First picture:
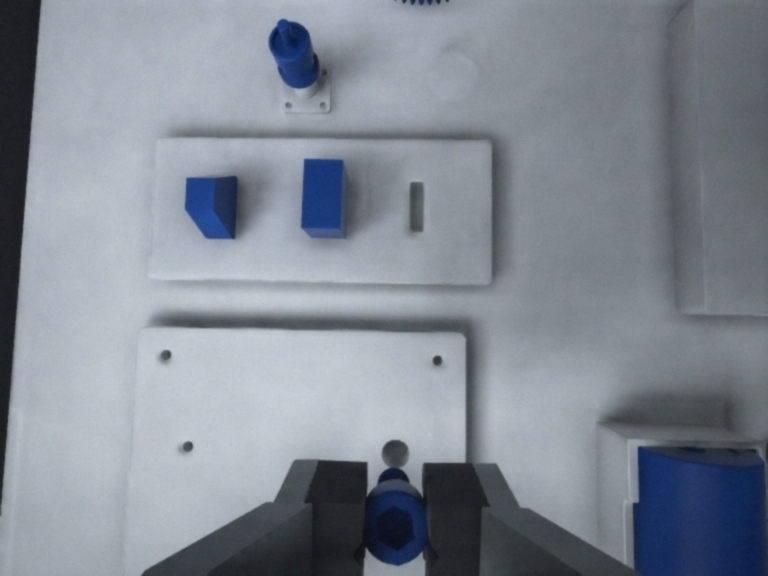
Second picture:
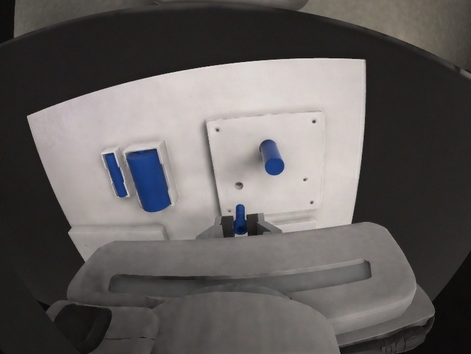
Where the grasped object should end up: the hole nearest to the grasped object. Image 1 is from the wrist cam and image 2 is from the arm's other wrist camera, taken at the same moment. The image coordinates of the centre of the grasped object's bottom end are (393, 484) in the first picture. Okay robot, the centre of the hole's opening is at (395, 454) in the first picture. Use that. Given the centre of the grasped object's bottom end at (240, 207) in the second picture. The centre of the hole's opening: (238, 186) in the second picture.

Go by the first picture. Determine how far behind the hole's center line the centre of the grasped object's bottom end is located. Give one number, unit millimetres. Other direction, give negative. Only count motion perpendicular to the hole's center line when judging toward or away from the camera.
-3.5
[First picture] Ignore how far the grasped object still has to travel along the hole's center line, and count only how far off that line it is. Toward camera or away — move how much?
3.5 mm away from the camera.
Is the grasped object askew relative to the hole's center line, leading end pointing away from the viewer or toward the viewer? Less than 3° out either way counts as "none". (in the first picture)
away
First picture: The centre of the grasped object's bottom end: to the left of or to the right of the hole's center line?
left
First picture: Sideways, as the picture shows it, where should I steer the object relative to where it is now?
Further right
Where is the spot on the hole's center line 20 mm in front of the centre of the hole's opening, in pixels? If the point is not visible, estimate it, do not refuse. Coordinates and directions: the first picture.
(396, 478)
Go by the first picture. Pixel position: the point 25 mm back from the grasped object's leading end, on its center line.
(395, 521)
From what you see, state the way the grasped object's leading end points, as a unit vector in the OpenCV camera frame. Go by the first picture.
[0.01, 0.19, 0.98]
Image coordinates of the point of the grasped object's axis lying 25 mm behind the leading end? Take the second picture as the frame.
(240, 227)
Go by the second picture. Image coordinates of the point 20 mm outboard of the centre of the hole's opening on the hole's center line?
(238, 196)
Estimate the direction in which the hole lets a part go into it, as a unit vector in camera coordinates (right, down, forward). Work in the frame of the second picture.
[0.01, -0.46, 0.89]
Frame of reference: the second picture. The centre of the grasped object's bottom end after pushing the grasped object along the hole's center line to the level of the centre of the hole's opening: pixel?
(239, 189)
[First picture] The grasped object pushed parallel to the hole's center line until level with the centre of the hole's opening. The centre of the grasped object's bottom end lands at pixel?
(393, 443)
